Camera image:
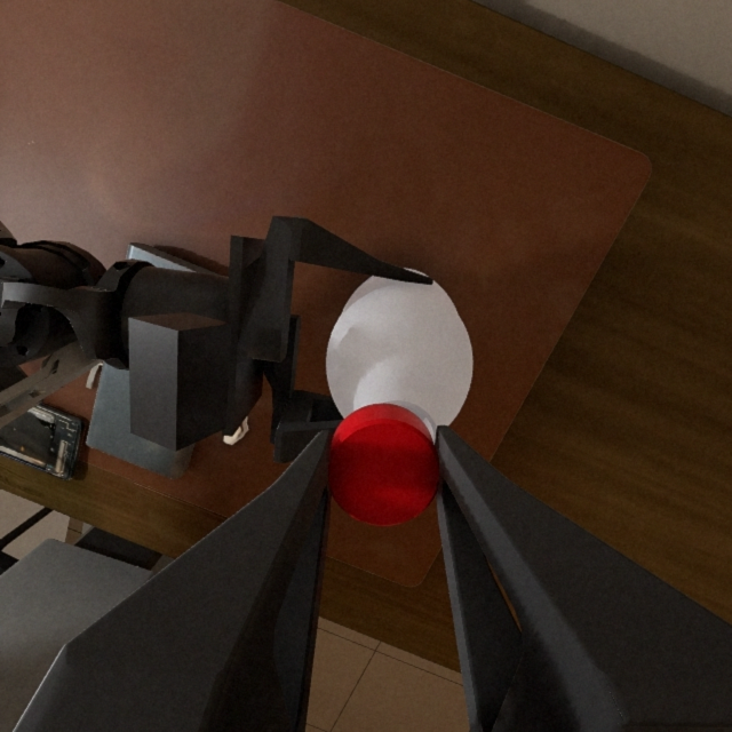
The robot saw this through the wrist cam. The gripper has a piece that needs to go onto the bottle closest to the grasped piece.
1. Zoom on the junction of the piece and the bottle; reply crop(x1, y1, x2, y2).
crop(260, 350, 470, 560)
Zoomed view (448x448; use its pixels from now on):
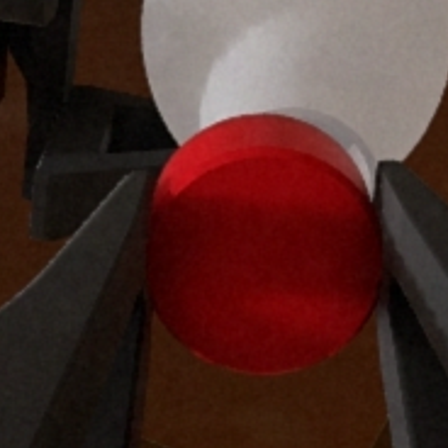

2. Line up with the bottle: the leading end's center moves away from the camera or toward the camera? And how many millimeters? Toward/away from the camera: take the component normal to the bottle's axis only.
3.9 mm toward

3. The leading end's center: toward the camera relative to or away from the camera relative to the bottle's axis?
Away

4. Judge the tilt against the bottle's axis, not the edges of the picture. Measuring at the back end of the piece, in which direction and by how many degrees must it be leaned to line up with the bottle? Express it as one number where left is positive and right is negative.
+3.9°

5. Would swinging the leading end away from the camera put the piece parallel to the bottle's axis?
No

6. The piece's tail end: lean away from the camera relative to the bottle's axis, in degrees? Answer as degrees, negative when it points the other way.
-4.9

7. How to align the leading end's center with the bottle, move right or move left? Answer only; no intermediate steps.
Right

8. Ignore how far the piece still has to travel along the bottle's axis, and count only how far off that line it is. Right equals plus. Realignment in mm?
4.3 mm
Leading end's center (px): (261,218)
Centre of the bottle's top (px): (293,188)
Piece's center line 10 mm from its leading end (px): (263,248)
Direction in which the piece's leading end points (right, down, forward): [0.01, -0.18, 0.98]
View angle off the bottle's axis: 25.3°
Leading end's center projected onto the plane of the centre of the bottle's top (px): (261,211)
